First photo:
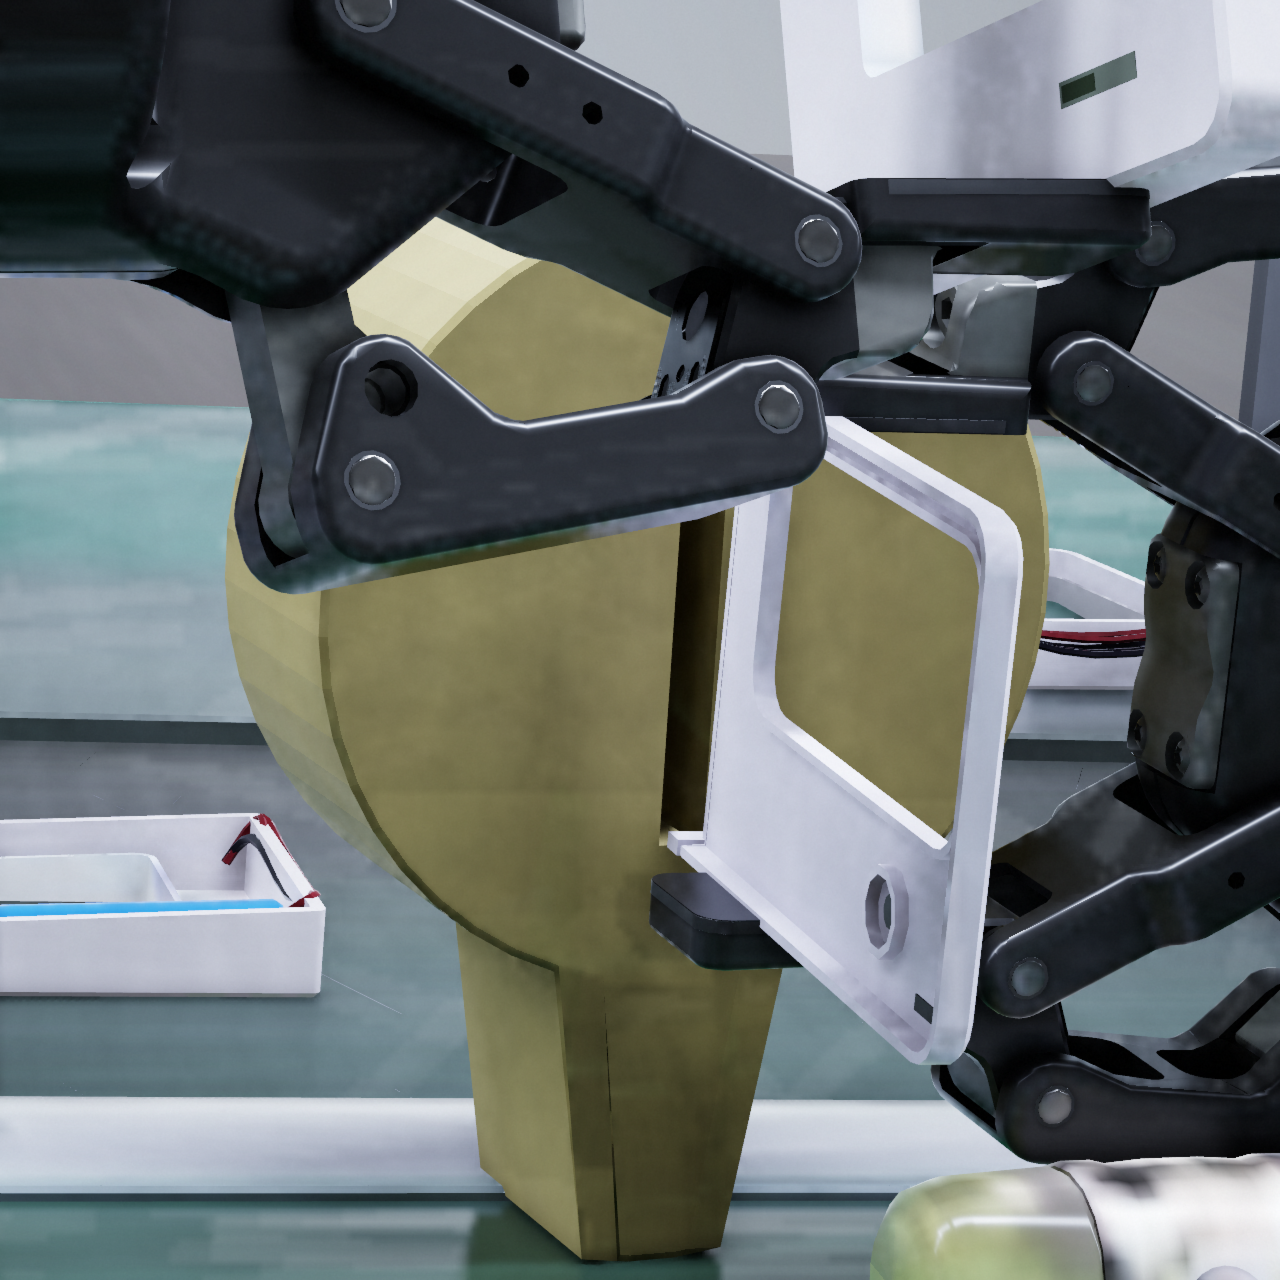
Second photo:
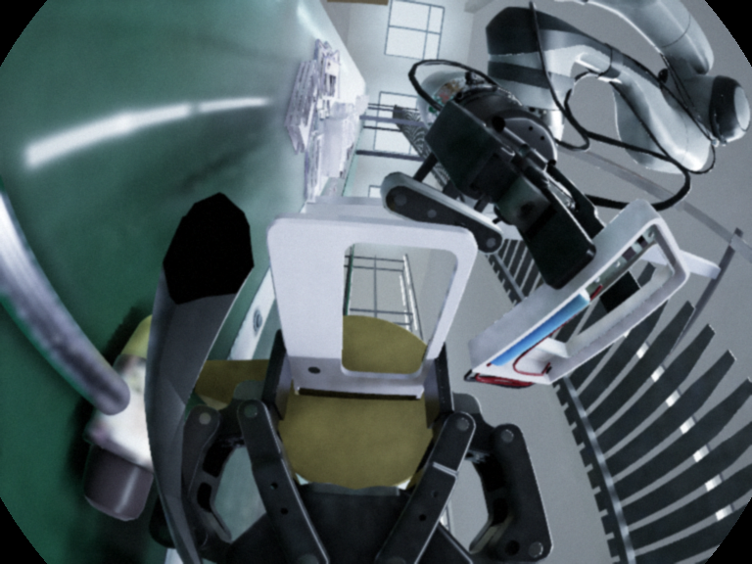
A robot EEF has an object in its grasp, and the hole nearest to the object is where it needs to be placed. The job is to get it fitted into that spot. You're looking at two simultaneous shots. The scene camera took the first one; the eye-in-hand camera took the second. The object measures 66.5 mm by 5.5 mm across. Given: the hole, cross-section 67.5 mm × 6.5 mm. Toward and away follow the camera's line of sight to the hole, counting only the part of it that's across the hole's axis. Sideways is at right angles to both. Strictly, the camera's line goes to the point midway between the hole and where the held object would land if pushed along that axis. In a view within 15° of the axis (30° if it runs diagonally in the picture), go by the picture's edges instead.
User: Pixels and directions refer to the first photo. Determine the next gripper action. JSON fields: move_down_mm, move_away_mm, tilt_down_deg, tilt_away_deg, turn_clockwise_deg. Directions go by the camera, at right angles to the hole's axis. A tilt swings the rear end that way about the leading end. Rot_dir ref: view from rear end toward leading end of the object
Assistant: {"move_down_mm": 0.0, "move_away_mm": -0.3, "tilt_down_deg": -3, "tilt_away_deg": 5, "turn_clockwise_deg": -1}
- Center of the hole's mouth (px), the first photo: (697,600)
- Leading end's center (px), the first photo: (708,606)
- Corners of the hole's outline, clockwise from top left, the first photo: (691,350), (736,350), (702,843), (659,845)
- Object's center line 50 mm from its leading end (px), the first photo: (834,699)
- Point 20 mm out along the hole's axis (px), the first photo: (761,633)
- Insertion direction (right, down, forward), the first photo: [-0.41, -0.22, 0.89]
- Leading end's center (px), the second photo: (357,391)
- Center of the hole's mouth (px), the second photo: (357,393)
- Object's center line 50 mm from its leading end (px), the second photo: (363,330)
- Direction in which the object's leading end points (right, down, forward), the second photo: [-0.09, 0.77, 0.64]
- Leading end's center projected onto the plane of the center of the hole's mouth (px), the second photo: (357,393)
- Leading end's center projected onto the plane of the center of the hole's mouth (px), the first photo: (698,601)
